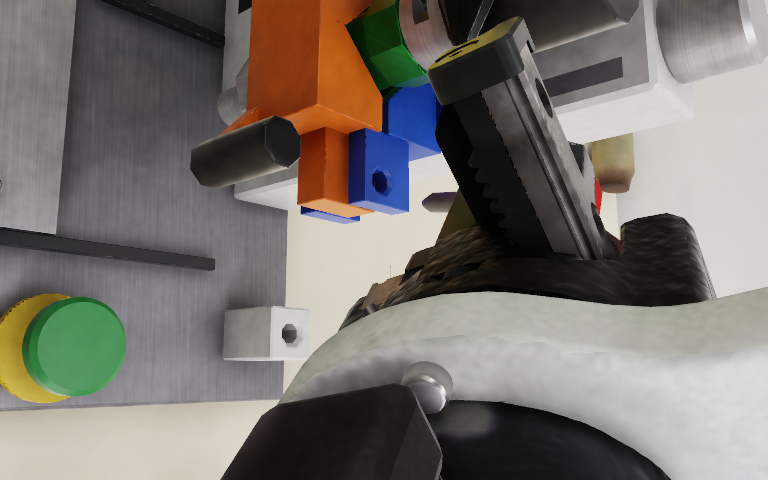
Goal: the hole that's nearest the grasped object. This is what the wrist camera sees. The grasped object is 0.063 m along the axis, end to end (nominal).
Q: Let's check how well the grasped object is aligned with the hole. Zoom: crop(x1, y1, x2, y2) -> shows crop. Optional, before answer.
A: crop(340, 150, 470, 280)
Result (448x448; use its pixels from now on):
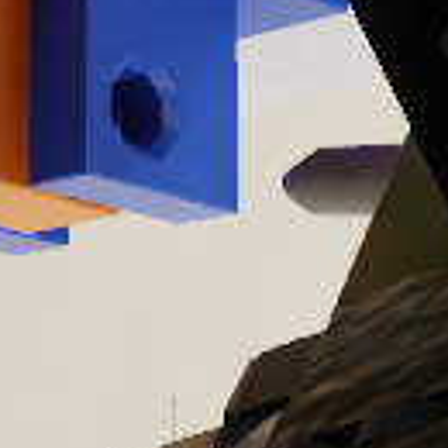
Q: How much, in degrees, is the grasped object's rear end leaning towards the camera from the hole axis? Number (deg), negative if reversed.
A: 16
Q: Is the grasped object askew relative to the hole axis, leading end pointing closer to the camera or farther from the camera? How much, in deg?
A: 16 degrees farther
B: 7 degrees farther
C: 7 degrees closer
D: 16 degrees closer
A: A
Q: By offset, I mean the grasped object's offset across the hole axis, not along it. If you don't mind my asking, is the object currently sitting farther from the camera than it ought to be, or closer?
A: farther
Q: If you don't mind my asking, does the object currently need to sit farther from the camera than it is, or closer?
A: closer
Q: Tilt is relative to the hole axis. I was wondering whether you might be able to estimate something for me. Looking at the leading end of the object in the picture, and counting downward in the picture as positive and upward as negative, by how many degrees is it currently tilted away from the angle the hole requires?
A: -5°
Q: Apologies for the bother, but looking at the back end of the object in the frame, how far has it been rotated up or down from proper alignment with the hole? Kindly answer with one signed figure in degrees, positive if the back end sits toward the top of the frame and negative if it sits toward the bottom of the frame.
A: -5°
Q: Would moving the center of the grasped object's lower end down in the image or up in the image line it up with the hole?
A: Up
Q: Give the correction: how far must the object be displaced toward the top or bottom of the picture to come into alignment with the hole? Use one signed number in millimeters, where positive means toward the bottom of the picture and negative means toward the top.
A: -10 mm
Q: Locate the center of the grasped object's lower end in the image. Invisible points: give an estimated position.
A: [291, 183]
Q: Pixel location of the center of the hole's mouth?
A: [145, 106]
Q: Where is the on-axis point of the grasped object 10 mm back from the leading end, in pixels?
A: [360, 181]
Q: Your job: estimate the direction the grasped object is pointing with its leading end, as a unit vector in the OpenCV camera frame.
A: [-0.56, -0.03, 0.83]
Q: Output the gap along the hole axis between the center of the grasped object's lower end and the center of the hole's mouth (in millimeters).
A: 14
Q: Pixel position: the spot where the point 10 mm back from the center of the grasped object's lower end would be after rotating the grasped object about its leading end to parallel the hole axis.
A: [379, 166]
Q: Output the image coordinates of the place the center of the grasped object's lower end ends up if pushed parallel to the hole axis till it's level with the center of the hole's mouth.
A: [174, 206]
